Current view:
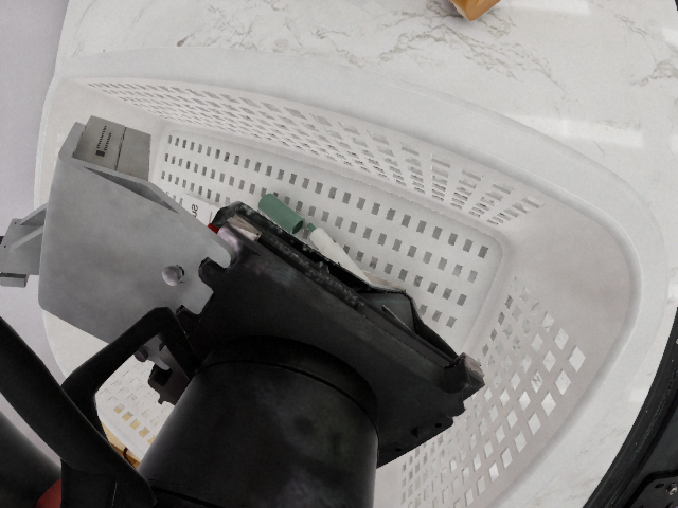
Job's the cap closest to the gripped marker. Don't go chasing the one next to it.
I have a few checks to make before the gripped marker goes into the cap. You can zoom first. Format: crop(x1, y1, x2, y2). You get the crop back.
crop(250, 170, 360, 280)
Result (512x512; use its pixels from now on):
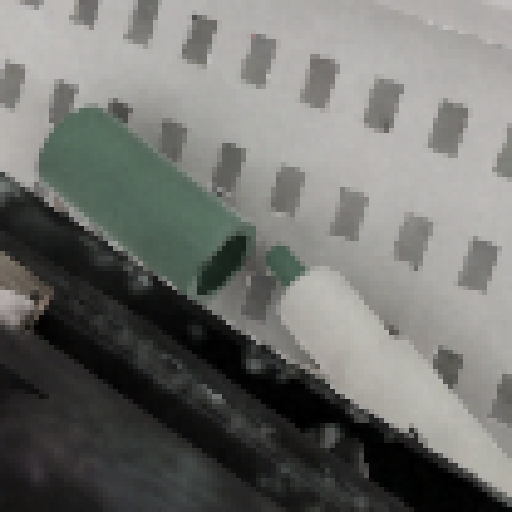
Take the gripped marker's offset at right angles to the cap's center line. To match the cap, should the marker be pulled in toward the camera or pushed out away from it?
Pulled in
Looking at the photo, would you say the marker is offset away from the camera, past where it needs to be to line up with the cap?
Yes
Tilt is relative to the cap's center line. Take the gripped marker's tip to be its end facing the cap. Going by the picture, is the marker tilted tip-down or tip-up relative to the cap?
tip-up
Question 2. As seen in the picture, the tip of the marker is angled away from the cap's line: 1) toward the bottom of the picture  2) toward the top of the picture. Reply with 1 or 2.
2
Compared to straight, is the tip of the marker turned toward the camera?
No
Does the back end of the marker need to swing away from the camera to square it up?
Yes
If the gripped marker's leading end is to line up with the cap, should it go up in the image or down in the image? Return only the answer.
down
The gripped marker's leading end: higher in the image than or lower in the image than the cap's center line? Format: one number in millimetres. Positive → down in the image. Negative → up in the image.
-5.8
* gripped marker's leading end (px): [272, 250]
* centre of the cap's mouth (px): [222, 265]
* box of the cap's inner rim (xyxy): [196, 234, 248, 296]
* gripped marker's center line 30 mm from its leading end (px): [403, 409]
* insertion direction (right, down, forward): [-0.77, -0.61, 0.21]
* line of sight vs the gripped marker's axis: 60°
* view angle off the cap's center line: 69°
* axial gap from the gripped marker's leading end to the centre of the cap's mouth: 3.2 mm
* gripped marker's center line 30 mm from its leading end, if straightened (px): [444, 385]
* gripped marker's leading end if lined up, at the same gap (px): [240, 279]
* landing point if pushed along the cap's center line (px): [255, 236]
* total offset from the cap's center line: 6.5 mm
